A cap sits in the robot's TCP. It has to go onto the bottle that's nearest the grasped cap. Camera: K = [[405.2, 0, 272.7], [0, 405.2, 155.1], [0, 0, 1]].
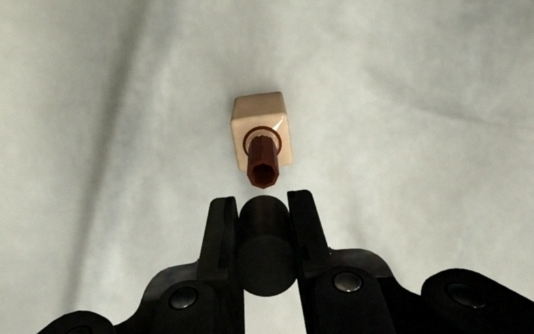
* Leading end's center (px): (264, 219)
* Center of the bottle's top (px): (263, 174)
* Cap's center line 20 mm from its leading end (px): (265, 243)
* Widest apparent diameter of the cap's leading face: 51 px
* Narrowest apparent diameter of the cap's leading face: 48 px
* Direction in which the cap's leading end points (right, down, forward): [-0.03, -0.18, 0.98]
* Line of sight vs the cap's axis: 19°
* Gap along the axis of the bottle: 29.1 mm
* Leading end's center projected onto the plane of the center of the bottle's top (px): (263, 180)
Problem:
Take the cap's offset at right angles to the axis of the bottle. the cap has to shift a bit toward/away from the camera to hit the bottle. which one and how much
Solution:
toward, 2.4 mm
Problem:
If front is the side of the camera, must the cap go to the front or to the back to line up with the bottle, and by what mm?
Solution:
To the front, 2.4 mm.
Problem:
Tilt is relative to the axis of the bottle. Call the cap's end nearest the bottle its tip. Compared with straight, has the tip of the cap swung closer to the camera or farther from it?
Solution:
farther
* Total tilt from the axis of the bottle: 13°
